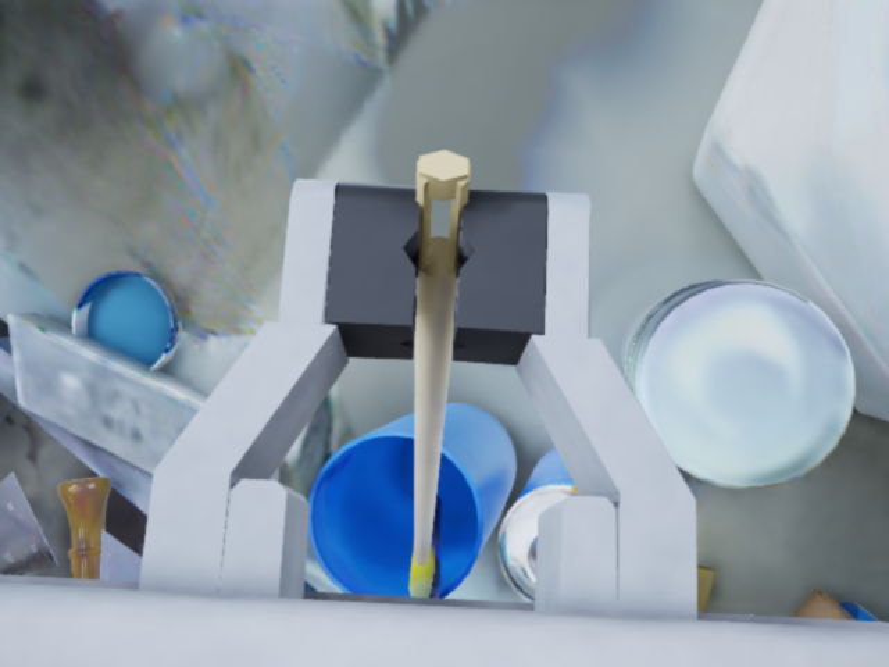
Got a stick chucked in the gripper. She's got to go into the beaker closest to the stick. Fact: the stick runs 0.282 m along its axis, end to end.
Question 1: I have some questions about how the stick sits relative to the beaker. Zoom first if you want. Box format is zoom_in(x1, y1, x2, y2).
zoom_in(210, 247, 630, 667)
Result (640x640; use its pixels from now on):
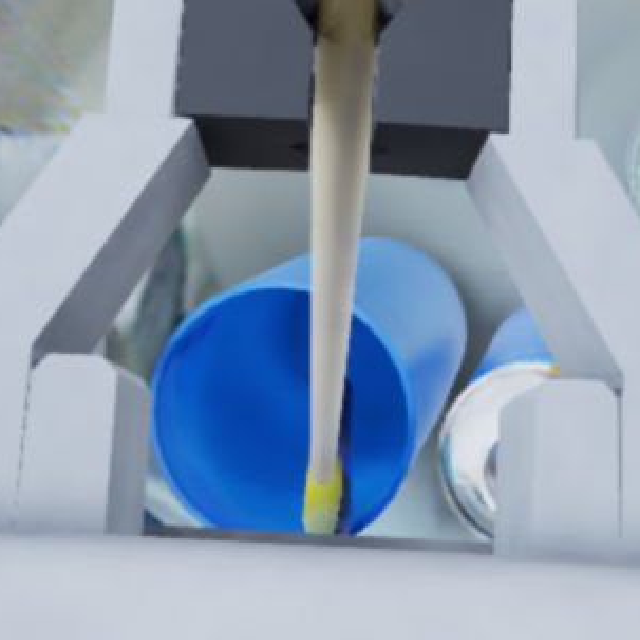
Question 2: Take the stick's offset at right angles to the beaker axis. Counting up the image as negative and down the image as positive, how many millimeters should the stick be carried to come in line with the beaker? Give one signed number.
-8.8 mm
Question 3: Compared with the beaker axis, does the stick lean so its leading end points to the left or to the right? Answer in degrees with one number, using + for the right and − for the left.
-11
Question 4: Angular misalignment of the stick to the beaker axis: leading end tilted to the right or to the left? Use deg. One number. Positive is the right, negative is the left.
-11
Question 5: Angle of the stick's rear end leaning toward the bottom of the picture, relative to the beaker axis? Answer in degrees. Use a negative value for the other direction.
-23
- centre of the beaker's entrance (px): (279,417)
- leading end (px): (322,474)
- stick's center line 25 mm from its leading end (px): (323,458)
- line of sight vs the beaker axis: 18 degrees
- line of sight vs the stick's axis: 8 degrees
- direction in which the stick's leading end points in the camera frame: [-0.03, 0.37, 0.93]
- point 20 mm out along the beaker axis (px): (262,434)
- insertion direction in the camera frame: [0.17, -0.02, 0.99]
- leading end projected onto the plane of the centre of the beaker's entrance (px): (339,452)
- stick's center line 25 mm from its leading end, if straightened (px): (301,501)
